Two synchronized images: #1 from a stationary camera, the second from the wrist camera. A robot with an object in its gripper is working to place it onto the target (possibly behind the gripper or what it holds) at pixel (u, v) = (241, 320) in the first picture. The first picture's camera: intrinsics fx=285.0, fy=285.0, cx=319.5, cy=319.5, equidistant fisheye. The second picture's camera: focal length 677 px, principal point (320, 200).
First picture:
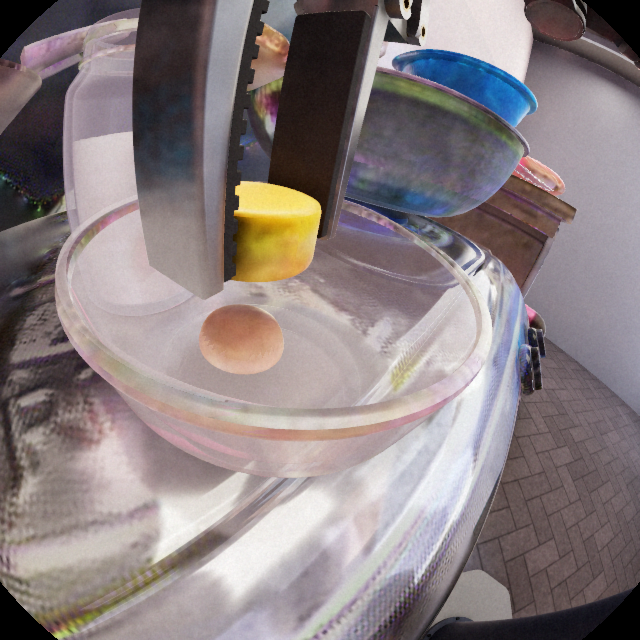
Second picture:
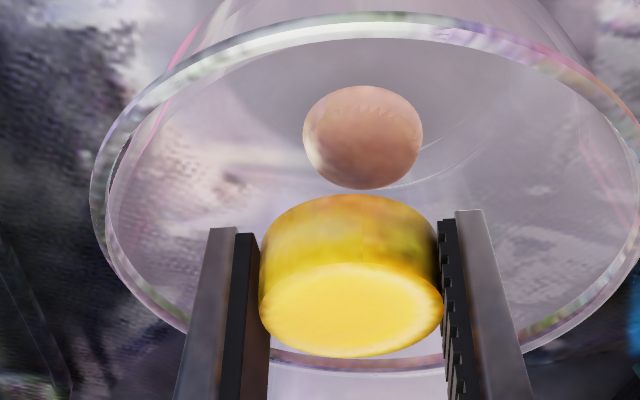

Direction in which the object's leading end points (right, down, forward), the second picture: [0.03, -0.76, 0.65]
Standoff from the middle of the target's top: 19.2 mm
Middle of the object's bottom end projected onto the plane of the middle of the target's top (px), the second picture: (349, 170)
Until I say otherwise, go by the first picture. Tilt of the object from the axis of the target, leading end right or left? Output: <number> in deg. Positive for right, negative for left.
0
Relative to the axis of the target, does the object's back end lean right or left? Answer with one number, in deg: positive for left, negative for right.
0
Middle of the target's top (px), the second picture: (364, 162)
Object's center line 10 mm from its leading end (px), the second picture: (349, 294)
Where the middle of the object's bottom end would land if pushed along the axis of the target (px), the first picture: (244, 312)
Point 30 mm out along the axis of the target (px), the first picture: (251, 212)
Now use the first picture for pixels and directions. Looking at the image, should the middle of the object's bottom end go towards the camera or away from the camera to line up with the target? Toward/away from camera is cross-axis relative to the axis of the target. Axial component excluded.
Towards
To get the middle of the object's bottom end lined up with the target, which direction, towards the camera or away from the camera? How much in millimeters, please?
3.6 mm towards
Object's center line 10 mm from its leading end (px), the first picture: (254, 211)
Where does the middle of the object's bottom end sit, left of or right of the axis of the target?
Right
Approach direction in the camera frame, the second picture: [0.03, -0.76, 0.65]
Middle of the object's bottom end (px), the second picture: (349, 248)
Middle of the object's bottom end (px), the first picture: (249, 250)
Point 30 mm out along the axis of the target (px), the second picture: (366, 292)
